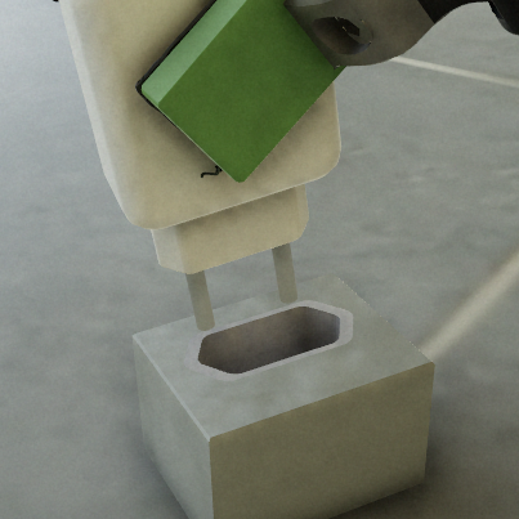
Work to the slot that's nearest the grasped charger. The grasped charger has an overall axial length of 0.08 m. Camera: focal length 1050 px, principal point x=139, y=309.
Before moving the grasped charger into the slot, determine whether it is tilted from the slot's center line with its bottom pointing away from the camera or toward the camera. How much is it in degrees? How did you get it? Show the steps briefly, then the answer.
If it were straight, the grasped charger would be seen about 55° from end-on
It's seen about 53° from end-on
Its rear end leans 55 - 53 = 2° toward the camera, so its bottom points away from the camera
Answer: away, 2°
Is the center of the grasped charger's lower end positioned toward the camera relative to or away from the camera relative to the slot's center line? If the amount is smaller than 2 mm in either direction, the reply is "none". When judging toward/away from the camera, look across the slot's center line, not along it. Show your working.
Bottom at x=247, y=311, slot at x=270, y=338
Gap along the axis ≈ 10.6 mm
Pushed straight in, it lands at x=248, y=352
Its miss has a component of 12.8 px toward the camera
Scale that way ≈ 2.78 px/mm
Offset = 12.8 / 2.78 = 4.6 mm
Answer: toward
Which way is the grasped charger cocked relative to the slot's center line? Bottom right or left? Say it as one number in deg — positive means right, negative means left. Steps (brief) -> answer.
Bottom at x=247, y=311
50 mm back along its center line: x=206, y=92
If it were straight, that would be at x=240, y=83
The difference has a component of 33.9 px left
At about 5.57 px/mm, that's 33.9 / 5.57 = 6.1 mm
Its rear end leans asin(6.1 / 50) = 7° that way, so its bottom points right
Answer: 7
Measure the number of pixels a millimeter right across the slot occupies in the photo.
4.7
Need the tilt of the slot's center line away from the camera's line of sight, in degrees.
54°
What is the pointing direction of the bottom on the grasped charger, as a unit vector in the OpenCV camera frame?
[0.21, 0.79, 0.58]
